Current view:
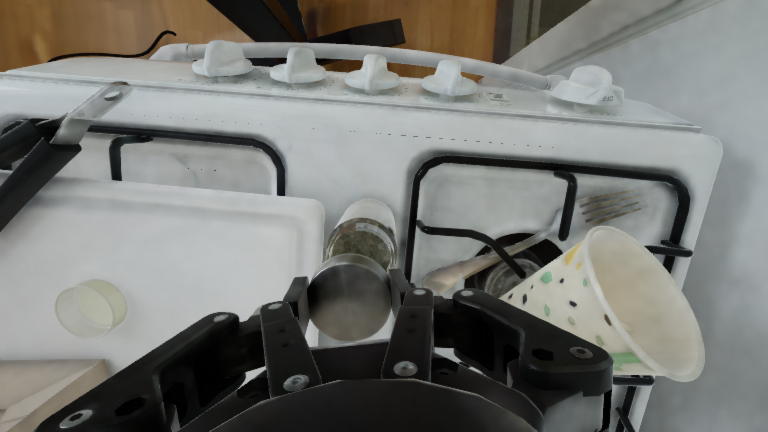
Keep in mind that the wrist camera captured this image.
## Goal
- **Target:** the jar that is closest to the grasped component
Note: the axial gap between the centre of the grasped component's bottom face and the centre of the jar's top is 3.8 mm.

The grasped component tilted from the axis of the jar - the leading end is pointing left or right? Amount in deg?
right, 1°
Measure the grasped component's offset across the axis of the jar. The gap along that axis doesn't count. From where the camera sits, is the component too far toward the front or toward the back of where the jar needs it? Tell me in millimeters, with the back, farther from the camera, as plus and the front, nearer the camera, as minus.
+17.2 mm
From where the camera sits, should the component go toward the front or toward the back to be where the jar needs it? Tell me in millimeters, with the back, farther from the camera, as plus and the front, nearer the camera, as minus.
-17.2 mm
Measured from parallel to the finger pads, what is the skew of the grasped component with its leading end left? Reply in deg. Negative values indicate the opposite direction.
-8
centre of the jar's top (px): (359, 261)
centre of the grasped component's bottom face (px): (351, 291)
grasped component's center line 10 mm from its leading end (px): (349, 300)
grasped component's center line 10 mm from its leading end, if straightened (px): (349, 300)
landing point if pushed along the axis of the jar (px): (352, 288)
